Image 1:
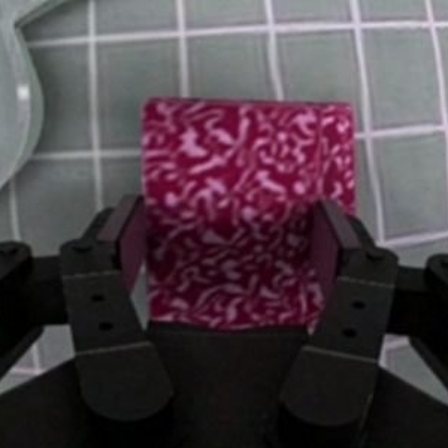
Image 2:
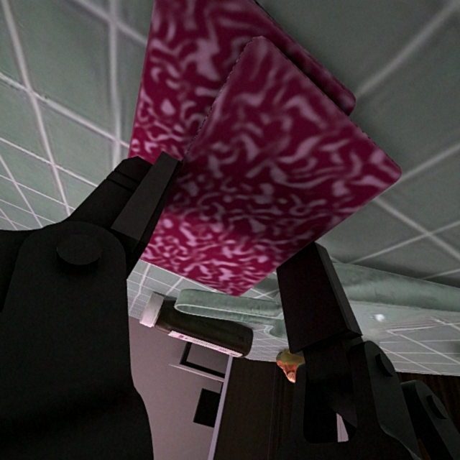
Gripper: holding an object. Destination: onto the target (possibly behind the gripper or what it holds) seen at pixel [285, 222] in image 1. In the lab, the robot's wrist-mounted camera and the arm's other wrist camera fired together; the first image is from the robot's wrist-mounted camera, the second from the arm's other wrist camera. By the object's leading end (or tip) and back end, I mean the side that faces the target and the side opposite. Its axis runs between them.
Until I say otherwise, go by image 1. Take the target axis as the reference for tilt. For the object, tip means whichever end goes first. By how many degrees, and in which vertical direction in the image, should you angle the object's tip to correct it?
16° down

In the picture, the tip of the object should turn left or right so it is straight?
left

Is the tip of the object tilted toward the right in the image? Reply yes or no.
yes

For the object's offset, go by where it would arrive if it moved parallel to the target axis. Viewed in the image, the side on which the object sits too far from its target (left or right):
Left

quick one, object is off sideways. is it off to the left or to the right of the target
to the left

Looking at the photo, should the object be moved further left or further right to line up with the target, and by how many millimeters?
Further right, 22.3 mm
